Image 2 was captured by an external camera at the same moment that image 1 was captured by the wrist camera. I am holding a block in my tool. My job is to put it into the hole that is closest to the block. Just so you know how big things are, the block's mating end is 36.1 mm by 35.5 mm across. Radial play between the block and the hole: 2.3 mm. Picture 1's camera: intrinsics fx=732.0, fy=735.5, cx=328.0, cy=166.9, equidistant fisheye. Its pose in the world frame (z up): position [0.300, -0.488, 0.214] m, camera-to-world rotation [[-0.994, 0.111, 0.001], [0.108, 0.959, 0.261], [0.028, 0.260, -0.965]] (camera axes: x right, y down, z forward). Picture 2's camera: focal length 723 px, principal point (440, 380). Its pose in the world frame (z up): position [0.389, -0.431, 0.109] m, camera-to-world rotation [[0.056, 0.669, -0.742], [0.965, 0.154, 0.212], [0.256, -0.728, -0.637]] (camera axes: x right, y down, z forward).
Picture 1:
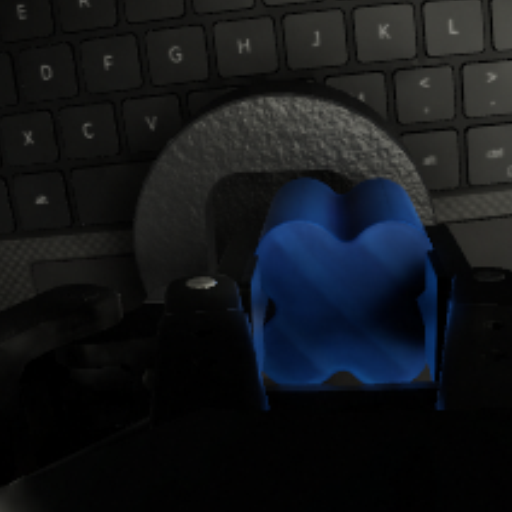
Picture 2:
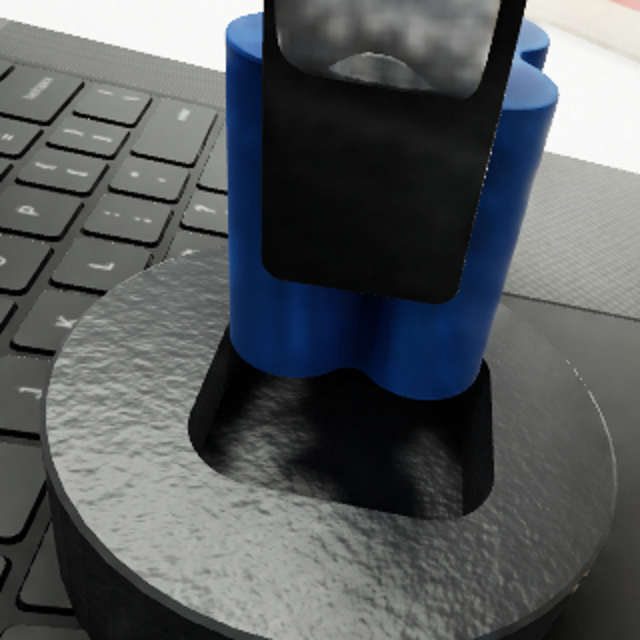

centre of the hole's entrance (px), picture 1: (284, 247)
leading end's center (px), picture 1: (341, 248)
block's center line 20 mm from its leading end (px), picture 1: (342, 273)
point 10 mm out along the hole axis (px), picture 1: (283, 262)
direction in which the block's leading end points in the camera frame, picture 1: [0.00, -0.18, 0.98]
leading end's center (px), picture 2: (365, 311)
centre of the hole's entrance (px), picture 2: (356, 392)
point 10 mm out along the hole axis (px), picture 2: (369, 339)
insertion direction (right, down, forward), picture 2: [-0.26, 0.73, 0.64]
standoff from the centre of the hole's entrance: 3.9 mm
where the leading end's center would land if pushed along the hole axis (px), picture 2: (360, 330)
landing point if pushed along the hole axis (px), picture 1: (340, 242)
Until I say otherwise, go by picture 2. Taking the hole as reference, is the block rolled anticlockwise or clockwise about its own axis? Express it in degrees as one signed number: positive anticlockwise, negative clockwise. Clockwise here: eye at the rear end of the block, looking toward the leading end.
-1
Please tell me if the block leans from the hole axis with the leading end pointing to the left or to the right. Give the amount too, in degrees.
5° right
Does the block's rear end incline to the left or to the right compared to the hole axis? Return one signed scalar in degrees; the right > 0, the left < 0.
-5
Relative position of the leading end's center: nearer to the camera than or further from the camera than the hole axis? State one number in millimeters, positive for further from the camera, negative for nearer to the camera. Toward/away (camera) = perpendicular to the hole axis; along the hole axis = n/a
+14.2
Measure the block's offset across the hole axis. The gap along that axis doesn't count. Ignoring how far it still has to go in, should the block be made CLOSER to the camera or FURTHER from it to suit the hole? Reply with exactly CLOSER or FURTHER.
CLOSER
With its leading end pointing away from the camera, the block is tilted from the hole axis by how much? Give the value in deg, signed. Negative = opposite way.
+2
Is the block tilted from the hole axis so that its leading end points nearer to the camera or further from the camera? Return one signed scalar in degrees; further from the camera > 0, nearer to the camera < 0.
+2
